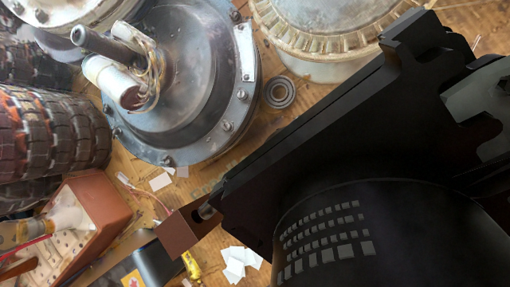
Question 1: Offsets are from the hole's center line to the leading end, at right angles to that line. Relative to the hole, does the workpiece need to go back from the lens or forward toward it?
Back from the lens, 6 mm.
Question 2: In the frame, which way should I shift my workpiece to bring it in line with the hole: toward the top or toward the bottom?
top
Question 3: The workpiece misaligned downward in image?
Yes
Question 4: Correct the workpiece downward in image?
No
